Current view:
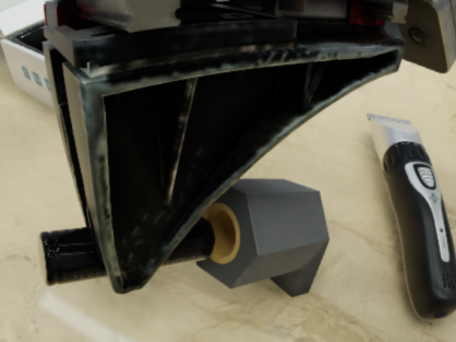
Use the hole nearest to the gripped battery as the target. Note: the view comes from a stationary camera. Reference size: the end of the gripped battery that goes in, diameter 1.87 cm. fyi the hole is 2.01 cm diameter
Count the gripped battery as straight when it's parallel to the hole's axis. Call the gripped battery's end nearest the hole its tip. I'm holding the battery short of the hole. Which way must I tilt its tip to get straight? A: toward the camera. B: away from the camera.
B

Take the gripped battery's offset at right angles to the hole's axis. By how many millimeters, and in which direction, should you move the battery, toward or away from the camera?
6.2 mm toward the camera
